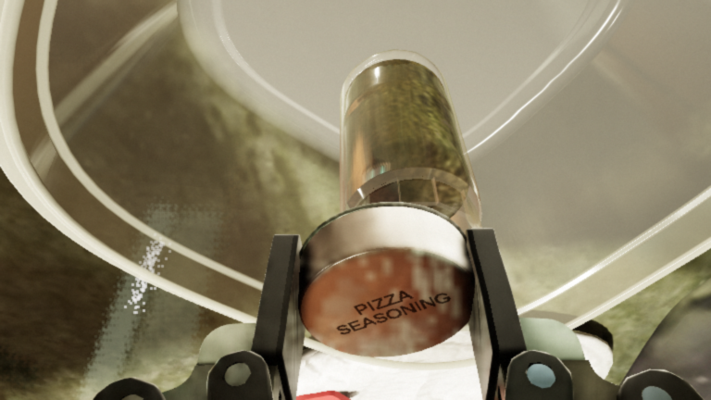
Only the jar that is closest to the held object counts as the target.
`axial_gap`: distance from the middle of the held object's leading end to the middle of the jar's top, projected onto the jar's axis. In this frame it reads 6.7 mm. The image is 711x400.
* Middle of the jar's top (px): (416, 253)
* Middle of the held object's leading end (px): (383, 263)
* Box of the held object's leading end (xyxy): [297, 199, 470, 315]
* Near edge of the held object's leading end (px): (374, 200)
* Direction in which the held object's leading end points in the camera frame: [-0.04, -0.67, 0.74]
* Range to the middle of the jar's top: 15.0 cm
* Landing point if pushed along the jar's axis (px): (382, 245)

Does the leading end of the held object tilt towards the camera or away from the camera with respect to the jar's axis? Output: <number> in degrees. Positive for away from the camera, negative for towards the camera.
-1.0

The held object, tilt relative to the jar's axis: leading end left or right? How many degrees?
Left, 1.1 deg

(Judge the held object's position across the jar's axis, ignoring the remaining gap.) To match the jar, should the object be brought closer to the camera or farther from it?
Farther

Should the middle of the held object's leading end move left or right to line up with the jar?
Right

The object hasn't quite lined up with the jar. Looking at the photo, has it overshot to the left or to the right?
It has overshot to the left.
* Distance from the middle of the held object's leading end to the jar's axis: 10 mm
